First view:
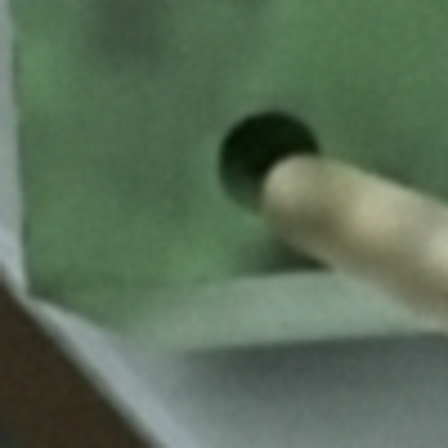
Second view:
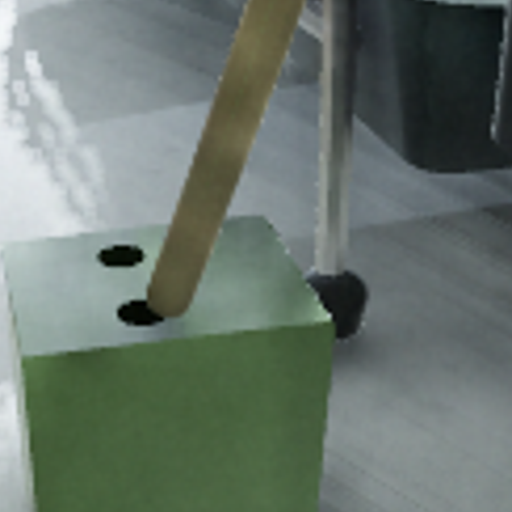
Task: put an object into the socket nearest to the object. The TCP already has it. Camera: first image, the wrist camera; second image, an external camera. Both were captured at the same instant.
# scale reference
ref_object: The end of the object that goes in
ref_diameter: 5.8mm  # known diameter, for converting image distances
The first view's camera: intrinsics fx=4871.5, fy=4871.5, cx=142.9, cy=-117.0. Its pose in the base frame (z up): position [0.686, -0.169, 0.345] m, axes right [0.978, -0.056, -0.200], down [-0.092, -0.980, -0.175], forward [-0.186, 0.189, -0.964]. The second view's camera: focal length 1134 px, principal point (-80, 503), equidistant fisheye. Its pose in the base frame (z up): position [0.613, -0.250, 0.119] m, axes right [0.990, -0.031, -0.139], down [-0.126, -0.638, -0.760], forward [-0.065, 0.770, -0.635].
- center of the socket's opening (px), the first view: (269, 163)
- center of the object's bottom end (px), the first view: (303, 199)
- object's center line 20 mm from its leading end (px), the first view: (346, 217)
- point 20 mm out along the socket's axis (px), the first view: (210, 123)
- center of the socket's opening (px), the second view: (142, 312)
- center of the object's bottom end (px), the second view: (164, 307)
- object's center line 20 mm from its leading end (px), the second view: (214, 174)
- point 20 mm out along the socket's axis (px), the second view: (136, 165)
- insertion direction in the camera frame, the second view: [0.14, 0.76, 0.63]
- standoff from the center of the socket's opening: 2 mm
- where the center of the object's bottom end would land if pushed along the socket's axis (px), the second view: (165, 321)
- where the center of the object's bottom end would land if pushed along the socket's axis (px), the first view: (308, 203)

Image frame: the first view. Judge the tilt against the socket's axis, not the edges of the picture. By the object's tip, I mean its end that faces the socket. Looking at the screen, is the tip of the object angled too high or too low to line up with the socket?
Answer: Too high

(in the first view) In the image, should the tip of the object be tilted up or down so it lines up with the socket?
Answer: down

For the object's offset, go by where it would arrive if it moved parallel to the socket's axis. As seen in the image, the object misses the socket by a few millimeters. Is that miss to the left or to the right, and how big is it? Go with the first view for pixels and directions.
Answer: To the right, 3 mm

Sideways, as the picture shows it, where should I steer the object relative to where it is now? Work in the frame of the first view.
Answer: Further left

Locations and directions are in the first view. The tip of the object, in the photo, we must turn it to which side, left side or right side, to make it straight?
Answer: right

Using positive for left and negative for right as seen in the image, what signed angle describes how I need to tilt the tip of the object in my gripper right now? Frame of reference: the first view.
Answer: -17°

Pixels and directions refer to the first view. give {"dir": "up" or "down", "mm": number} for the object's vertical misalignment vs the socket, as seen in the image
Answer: {"dir": "down", "mm": 3}

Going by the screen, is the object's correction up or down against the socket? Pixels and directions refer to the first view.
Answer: The correction is up on the screen.
